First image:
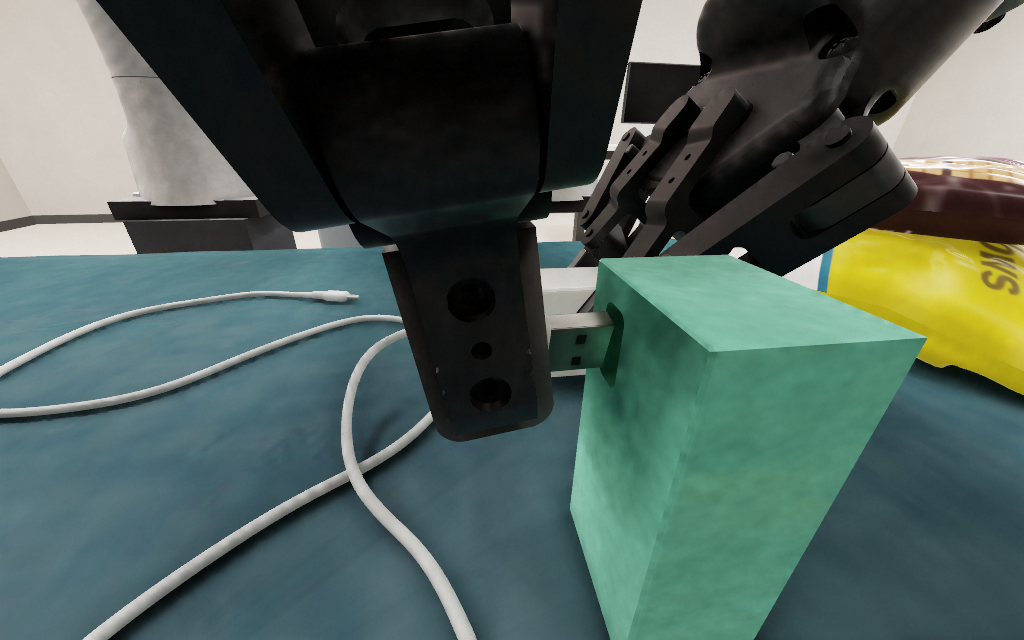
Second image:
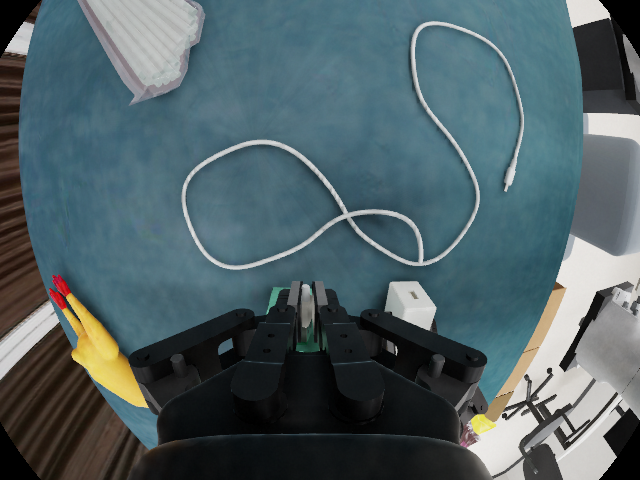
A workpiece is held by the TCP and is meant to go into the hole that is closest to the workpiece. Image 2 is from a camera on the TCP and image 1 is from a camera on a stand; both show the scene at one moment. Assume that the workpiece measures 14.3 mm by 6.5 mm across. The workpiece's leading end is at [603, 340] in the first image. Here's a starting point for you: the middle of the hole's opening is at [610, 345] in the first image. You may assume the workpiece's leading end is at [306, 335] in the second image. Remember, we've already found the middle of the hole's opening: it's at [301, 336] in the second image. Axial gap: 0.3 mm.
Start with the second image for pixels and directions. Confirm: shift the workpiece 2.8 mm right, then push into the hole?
No. That move goes the wrong way. Twist the workpiece 15 degrees counterclockwise, as seen from its rear end. Shift the workpiece 2.8 mm left. Then slide it straight in.
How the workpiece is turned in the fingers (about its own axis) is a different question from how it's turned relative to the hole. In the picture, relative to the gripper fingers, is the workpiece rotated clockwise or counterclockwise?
It's rotated clockwise.
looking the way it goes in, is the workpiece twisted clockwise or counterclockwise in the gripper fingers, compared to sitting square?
clockwise
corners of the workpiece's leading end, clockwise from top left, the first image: [606, 310], [614, 325], [601, 368], [594, 352]
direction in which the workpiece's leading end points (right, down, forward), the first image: [0.99, -0.07, 0.14]
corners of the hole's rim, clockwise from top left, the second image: [295, 328], [308, 328], [308, 345], [294, 344]
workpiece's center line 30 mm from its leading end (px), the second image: [305, 296]
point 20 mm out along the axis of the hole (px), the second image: [301, 311]
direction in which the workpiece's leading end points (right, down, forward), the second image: [-0.02, 0.95, 0.32]
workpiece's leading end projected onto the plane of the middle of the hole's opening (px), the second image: [306, 336]
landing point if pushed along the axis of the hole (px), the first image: [605, 340]
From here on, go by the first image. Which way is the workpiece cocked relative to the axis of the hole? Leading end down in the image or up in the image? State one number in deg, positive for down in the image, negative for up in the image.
-1
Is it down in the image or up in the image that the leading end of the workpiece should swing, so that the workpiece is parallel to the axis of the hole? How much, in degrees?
down, 1 degree
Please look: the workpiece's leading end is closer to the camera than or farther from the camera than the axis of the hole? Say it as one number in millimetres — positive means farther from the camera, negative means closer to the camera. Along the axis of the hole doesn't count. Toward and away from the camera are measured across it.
+2.6
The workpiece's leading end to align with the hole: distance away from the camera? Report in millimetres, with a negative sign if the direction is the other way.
-2.6
